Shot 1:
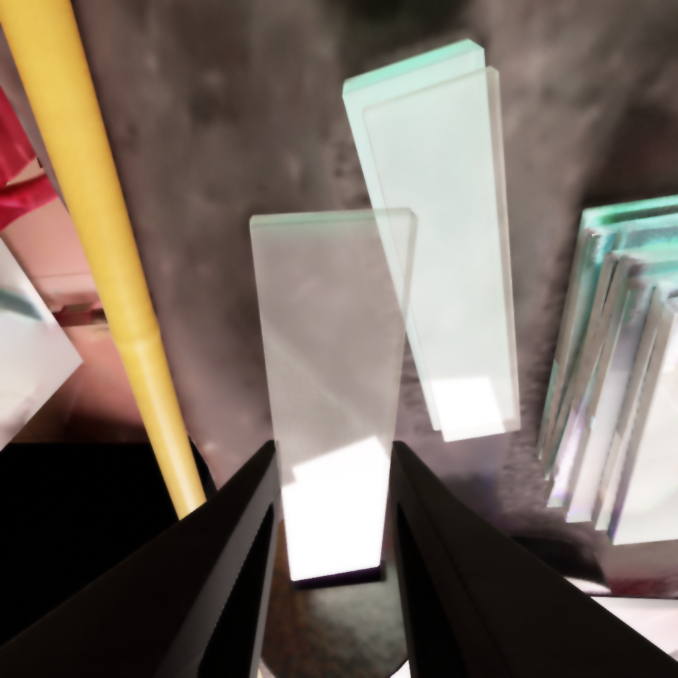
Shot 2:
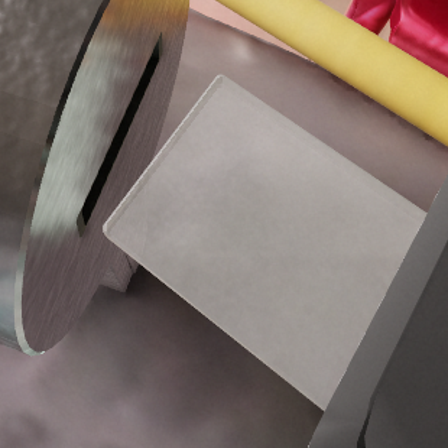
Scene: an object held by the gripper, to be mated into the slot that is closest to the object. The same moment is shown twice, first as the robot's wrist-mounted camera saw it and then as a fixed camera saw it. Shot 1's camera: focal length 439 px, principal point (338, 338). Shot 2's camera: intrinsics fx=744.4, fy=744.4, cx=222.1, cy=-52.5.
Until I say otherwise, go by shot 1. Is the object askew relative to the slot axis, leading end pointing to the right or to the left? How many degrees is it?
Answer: Left, 17.3°

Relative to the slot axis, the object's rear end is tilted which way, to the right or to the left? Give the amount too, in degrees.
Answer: Right, 17.3°

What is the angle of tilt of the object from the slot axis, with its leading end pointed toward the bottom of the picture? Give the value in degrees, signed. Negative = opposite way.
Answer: 5.0

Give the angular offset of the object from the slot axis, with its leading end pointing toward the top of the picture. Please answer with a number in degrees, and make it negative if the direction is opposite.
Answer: -5.0

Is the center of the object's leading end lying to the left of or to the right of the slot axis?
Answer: Right

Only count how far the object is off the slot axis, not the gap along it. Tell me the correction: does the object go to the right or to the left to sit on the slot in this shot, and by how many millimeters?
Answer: To the left, 1.6 millimeters

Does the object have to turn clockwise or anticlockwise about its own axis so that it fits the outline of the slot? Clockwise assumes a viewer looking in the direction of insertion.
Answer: Clockwise

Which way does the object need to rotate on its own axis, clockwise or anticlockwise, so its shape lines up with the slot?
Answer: Clockwise

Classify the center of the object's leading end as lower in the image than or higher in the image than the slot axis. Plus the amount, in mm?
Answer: Higher, 0.2 mm

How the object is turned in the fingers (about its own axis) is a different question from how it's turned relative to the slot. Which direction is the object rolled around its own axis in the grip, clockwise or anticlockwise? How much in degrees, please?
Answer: Anticlockwise, 9.9°

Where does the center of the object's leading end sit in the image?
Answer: (334, 566)

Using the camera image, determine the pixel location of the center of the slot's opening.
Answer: (336, 576)

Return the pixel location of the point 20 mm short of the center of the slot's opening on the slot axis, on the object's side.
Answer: (317, 550)

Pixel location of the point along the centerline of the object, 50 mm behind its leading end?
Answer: (334, 467)

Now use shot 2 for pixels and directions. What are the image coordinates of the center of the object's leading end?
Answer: (163, 150)

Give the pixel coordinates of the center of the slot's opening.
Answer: (124, 127)

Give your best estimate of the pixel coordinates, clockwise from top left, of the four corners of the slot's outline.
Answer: (158, 39), (159, 60), (85, 227), (81, 210)

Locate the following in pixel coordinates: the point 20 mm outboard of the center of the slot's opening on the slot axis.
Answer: (247, 165)

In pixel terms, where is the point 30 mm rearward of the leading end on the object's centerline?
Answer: (332, 274)

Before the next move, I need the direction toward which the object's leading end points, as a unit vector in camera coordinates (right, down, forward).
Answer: [-0.81, -0.51, 0.29]

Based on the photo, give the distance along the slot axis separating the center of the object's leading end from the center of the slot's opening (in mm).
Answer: 7.1 mm

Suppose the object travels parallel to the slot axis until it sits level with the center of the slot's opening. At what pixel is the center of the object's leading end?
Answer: (120, 136)

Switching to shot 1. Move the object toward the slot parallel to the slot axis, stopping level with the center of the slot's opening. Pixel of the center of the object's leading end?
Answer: (341, 575)

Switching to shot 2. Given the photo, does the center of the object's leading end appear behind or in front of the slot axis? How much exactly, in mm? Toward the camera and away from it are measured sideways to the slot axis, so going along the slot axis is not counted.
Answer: In front, 0.5 mm

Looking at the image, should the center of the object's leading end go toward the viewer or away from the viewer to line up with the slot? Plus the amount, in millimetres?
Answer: Away, 0.5 mm
